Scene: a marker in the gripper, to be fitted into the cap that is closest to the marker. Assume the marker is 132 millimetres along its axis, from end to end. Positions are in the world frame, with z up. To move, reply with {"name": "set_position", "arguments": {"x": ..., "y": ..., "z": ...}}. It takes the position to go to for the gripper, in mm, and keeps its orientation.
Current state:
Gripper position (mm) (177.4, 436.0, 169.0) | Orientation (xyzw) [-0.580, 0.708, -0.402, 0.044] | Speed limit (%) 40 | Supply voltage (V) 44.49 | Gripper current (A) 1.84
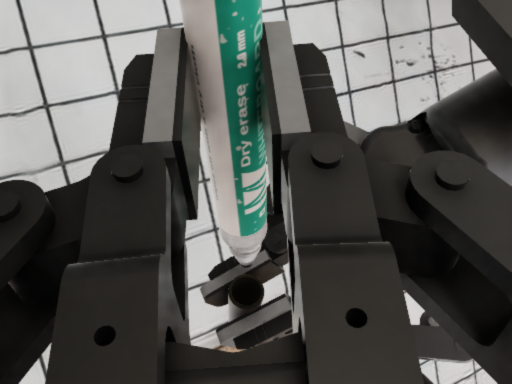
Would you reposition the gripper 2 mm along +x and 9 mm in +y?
{"name": "set_position", "arguments": {"x": 179.4, "y": 445.0, "z": 169.0}}
